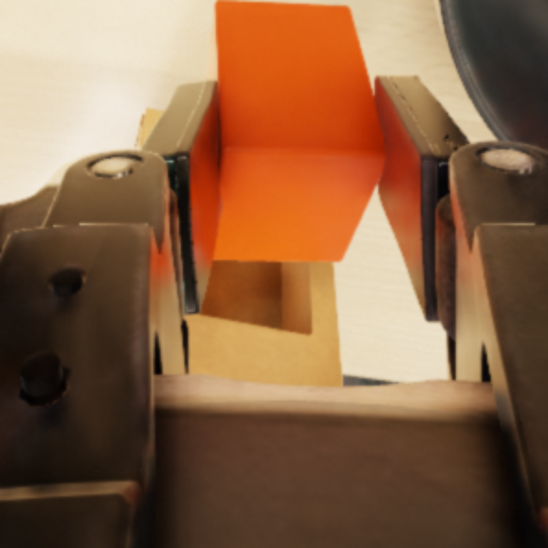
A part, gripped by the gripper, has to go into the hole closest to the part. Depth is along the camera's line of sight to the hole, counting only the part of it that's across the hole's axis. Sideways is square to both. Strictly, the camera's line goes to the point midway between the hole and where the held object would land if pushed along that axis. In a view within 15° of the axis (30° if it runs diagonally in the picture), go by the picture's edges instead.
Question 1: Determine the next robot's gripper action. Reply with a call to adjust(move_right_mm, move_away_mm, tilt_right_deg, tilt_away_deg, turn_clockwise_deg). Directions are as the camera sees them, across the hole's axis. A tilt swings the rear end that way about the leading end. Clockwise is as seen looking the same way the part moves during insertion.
adjust(3.5, 2.3, 7, 6, 6)
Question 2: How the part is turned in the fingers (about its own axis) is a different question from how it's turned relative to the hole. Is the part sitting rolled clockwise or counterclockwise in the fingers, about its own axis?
Counterclockwise
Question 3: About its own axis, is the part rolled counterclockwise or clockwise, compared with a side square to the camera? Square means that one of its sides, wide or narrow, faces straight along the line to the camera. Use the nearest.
Counterclockwise
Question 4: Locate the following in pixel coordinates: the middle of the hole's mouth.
(250, 244)
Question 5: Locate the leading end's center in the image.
(266, 181)
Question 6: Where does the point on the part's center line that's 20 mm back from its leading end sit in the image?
(280, 123)
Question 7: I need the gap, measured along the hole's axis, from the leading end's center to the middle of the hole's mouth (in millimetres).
26.0
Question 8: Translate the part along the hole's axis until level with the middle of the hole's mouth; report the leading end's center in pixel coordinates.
(234, 243)
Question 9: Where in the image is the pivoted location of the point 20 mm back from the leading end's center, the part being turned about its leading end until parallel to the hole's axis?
(295, 122)
